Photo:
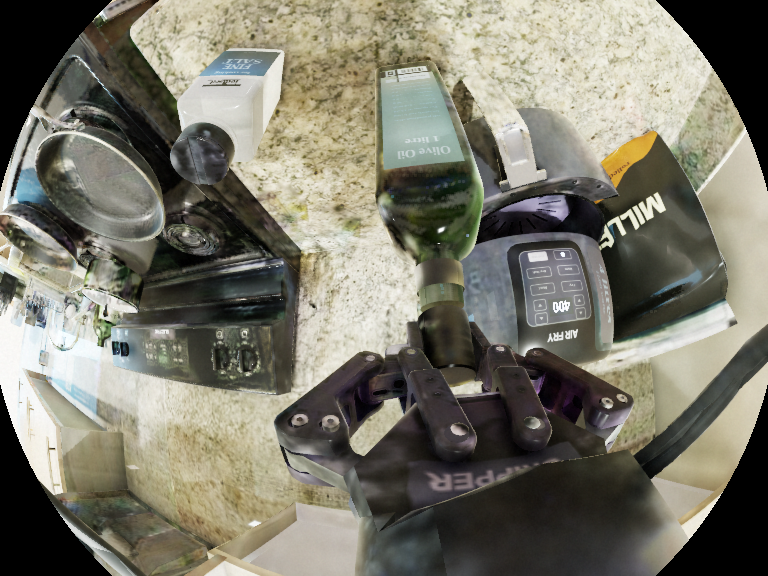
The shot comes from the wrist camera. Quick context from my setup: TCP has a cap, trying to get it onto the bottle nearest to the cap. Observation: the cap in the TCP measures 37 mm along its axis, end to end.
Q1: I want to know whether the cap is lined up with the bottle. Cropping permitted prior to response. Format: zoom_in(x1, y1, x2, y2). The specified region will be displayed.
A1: zoom_in(370, 270, 500, 400)
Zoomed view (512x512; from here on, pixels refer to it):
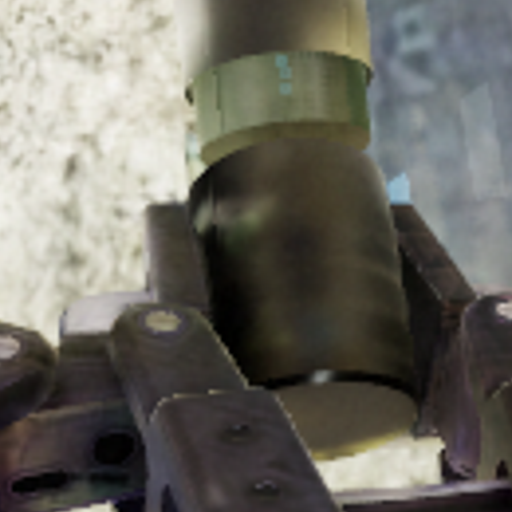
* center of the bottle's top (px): (285, 149)
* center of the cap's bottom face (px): (286, 200)
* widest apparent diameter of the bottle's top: 175 px
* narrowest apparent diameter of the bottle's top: 52 px
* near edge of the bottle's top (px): (282, 121)
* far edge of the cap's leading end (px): (291, 252)
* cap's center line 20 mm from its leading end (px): (299, 315)
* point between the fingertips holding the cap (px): (276, 257)
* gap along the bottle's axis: 9 mm
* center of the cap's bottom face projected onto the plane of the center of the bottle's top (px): (281, 145)
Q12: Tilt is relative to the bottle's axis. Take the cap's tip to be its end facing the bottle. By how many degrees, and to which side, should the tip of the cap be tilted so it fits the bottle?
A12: 2° to the right
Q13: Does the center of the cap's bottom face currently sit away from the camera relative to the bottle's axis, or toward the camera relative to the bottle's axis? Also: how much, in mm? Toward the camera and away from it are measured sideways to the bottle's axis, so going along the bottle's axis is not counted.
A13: 2 mm toward
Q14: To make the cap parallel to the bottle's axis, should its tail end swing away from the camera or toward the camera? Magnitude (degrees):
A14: 20° away
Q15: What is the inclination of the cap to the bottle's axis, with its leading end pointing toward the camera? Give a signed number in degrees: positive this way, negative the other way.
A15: -20
